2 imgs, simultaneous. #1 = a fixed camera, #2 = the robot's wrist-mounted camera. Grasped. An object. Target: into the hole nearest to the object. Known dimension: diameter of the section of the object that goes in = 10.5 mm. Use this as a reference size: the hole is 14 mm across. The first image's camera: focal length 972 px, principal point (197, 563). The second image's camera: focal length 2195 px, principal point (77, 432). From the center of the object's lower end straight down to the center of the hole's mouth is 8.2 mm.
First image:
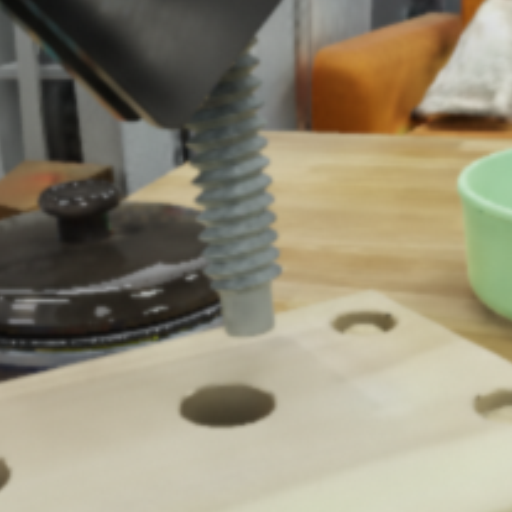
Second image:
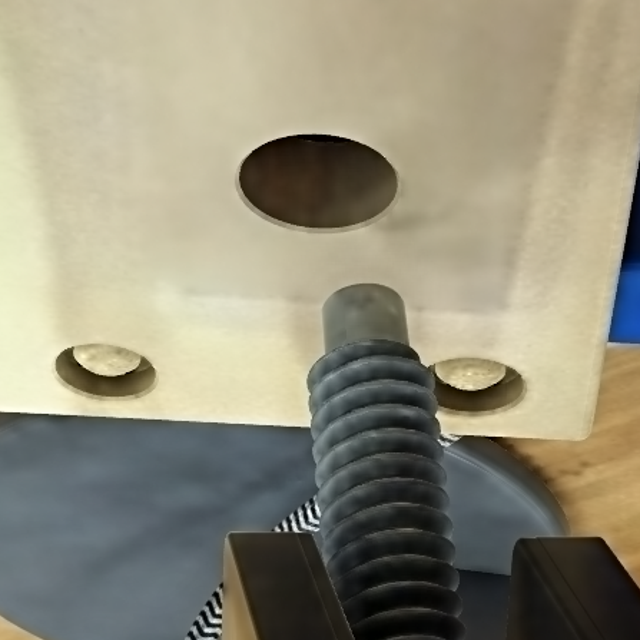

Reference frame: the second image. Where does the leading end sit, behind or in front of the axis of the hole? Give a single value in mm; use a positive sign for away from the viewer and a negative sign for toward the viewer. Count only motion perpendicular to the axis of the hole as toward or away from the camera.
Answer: 6.3

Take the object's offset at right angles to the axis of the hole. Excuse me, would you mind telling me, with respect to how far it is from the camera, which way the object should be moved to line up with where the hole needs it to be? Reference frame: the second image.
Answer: Nearer the camera

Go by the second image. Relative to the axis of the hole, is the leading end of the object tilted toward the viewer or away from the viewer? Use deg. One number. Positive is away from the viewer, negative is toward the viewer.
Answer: 2

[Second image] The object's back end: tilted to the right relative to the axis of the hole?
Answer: Yes

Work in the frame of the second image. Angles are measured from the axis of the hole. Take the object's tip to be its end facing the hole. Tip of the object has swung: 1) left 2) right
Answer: 1

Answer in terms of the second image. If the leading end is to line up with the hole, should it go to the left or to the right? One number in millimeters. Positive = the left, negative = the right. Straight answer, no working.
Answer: 4.7

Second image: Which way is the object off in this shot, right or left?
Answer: It's off to the right.

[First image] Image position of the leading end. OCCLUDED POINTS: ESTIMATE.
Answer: (250, 331)

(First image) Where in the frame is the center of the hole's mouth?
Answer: (226, 403)

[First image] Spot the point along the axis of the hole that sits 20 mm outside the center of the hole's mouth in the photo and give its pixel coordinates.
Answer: (219, 268)

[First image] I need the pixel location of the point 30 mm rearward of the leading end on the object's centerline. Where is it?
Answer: (222, 108)

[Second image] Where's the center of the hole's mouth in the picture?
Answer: (317, 185)

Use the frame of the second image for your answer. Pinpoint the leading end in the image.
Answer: (362, 304)

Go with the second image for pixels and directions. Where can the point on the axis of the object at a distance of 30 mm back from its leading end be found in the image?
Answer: (393, 603)

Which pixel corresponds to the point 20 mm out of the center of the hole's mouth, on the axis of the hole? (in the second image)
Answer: (301, 375)

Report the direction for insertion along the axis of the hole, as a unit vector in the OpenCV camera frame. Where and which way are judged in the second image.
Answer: [0.12, -0.86, 0.49]

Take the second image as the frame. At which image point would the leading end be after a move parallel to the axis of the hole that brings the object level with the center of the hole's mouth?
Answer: (367, 230)

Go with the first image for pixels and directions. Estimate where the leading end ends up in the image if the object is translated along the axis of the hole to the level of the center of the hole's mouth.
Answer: (252, 382)
